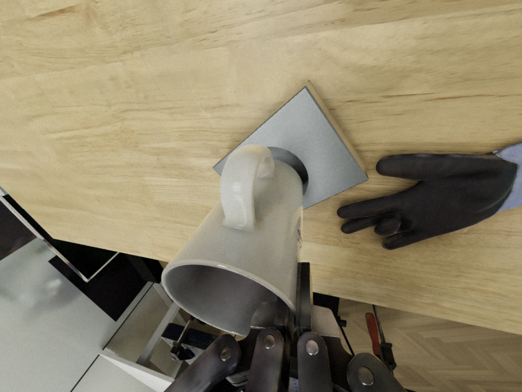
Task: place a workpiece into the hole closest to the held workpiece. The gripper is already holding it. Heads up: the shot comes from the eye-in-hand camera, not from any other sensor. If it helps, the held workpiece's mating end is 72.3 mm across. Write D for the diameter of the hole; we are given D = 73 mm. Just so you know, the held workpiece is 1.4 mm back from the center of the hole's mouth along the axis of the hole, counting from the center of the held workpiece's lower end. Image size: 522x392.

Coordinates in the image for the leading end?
[271, 186]
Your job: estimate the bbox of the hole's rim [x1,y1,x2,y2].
[241, 146, 308, 206]
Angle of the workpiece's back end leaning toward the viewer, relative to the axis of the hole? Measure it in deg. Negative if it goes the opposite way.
-1
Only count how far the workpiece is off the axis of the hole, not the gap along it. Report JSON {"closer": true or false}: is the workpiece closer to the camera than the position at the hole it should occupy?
{"closer": false}
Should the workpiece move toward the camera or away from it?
toward
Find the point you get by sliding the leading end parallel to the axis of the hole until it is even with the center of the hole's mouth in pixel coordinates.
[271, 186]
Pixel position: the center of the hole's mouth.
[273, 179]
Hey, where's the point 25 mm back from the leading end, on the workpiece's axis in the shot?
[265, 200]
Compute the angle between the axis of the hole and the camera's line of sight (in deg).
33 degrees
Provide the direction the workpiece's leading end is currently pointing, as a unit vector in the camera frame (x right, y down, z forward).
[0.24, -0.59, 0.77]
